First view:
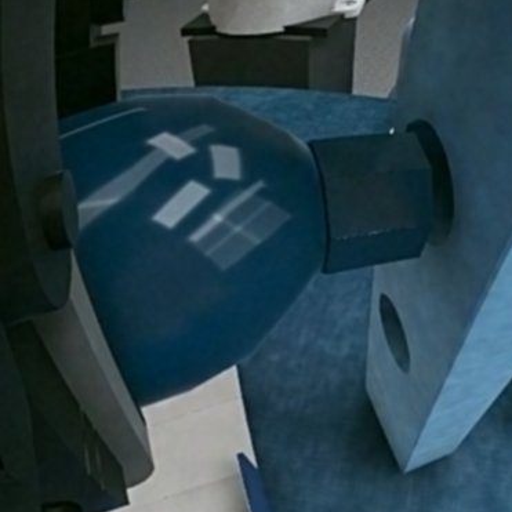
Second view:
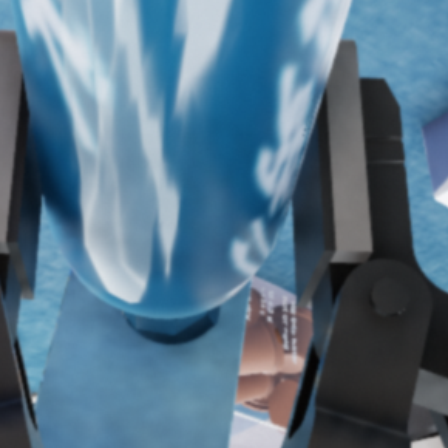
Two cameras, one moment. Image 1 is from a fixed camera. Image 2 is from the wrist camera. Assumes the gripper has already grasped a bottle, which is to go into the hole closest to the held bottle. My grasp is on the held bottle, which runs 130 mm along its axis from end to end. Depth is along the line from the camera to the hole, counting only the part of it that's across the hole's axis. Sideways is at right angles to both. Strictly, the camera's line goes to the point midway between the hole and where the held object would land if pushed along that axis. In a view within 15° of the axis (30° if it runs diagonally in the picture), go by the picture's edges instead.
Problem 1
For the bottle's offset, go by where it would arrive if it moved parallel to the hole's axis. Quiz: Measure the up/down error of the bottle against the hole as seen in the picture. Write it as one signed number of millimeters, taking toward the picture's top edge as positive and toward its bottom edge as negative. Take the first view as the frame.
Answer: -1.2 mm
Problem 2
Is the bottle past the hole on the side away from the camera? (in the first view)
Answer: No
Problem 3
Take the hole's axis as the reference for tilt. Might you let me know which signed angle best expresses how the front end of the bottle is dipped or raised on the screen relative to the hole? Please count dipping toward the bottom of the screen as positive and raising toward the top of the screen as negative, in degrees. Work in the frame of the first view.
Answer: +5°
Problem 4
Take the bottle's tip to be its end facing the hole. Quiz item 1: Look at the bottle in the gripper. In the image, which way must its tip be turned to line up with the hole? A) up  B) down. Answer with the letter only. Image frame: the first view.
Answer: A
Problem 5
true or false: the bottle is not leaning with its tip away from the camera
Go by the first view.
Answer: false
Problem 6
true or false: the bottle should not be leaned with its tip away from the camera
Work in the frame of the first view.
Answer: true
